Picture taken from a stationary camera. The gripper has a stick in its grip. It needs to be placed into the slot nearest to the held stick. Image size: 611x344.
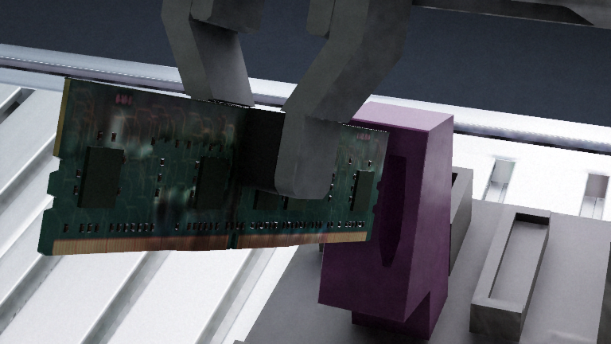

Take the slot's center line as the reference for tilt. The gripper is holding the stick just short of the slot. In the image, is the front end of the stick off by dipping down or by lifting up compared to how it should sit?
down
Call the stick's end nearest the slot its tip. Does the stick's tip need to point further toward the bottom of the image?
No
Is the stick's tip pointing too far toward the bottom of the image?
Yes
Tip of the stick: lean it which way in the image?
Left
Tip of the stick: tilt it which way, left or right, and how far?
9° to the left
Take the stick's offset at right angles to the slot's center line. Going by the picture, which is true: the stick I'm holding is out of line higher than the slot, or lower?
higher
